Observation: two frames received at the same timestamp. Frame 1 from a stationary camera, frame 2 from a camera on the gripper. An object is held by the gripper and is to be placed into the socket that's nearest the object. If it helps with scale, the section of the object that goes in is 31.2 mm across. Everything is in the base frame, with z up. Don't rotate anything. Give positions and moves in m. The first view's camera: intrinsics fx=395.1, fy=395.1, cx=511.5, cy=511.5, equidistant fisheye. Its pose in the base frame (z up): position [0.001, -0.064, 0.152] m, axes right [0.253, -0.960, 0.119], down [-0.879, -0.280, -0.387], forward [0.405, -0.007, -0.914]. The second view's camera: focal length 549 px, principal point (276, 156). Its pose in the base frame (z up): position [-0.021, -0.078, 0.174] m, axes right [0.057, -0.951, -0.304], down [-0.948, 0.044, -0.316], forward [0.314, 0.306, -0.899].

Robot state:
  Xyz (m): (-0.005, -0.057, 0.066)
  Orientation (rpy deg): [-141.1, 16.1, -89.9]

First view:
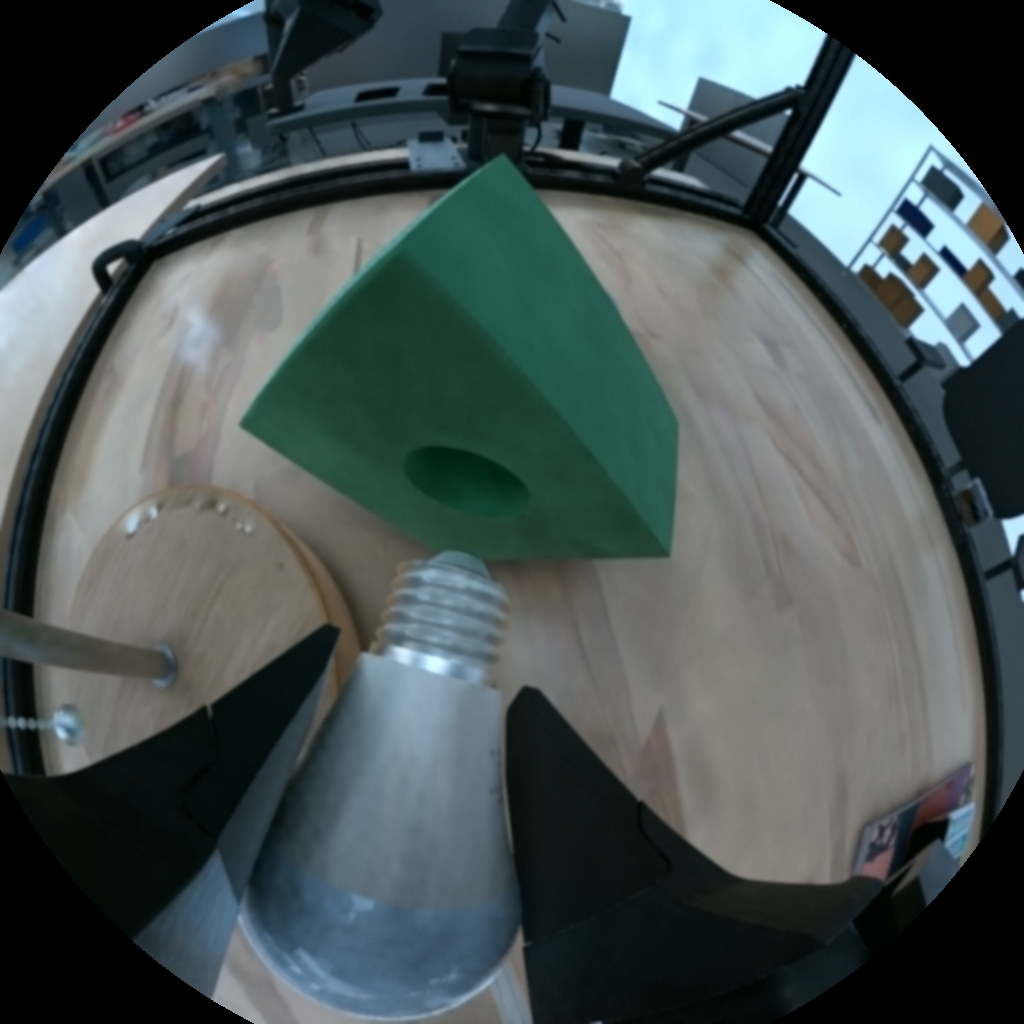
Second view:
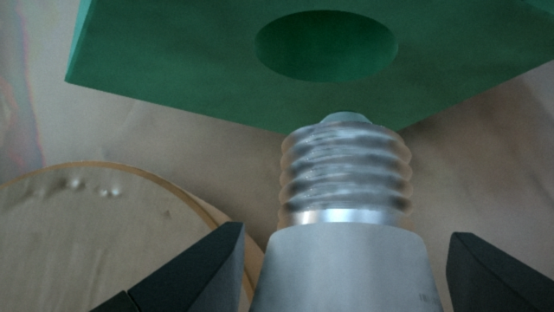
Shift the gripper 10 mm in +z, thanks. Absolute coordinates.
(-0.005, -0.057, 0.076)
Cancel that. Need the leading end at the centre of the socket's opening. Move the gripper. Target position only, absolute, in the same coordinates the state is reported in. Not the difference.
(0.010, -0.052, 0.067)
